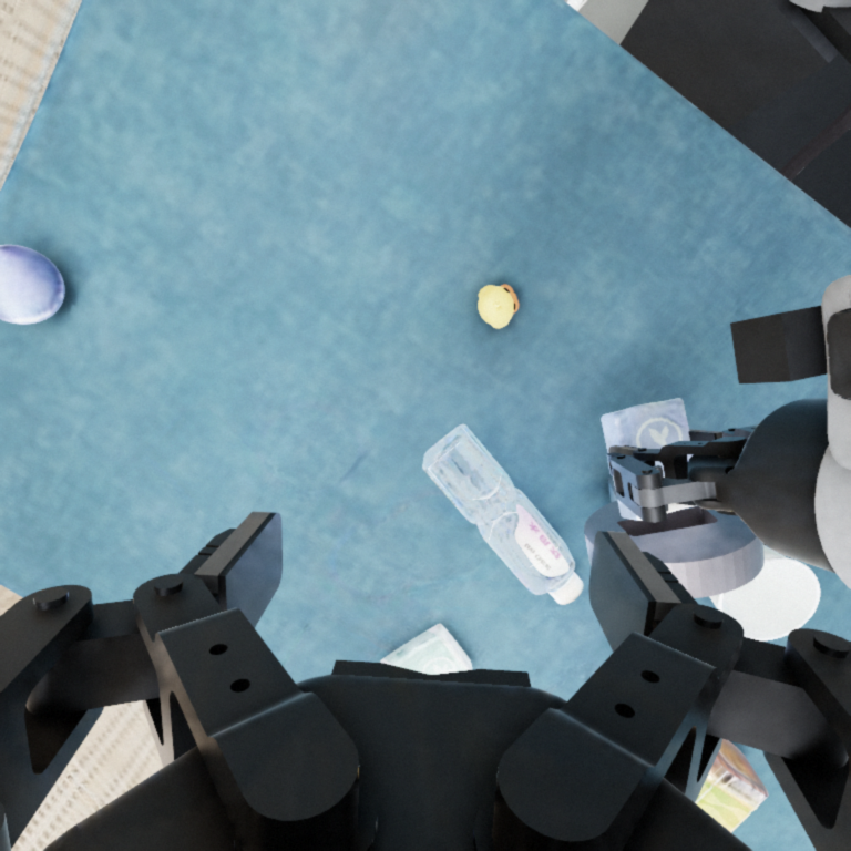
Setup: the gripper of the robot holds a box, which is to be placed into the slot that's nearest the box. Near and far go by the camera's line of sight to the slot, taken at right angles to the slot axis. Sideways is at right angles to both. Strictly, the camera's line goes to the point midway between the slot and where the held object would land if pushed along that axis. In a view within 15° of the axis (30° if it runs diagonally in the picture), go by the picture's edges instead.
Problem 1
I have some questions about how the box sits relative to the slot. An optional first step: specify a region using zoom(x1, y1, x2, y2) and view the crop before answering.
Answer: zoom(560, 340, 760, 540)
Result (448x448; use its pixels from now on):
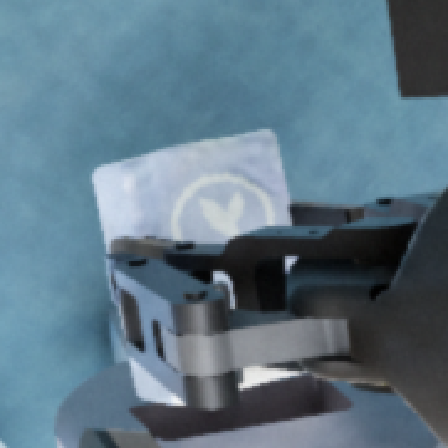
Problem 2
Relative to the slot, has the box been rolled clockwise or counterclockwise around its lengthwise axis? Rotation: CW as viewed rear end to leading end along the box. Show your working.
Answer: Across its leading end, its midline runs from [158, 406] to [313, 368]
Matched to the slot, that would run from [150, 403] to [324, 369]
So it's rolled about 14° counterclockwise
Answer: counterclockwise
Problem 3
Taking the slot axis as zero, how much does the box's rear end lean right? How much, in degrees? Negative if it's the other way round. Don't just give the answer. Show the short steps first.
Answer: Leading end at [236, 386]
50 mm back along its center line: [198, 228]
If it were straight, that would be at [216, 233]
The difference has a component of 16.9 px left
At about 3.53 px/mm, that's 16.9 / 3.53 = 4.8 mm
Its rear end leans asin(4.8 / 50) = 6° that way, so its leading end points right
Answer: -6
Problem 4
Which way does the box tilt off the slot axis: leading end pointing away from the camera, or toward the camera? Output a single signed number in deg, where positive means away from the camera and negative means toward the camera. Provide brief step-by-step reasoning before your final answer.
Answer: If it were straight, the box would be seen about 65° from end-on
It's seen about 80° from end-on
Its rear end leans 80 - 65 = 15° away from the camera, so its leading end points toward the camera
Answer: -15
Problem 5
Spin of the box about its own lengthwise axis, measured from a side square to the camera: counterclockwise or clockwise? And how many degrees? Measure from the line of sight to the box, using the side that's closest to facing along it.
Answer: counterclockwise, 31°
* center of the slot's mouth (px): [238, 407]
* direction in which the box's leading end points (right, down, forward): [0.21, 0.98, -0.07]
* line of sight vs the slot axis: 65°
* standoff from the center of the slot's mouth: 7.3 mm
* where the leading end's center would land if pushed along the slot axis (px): [239, 408]
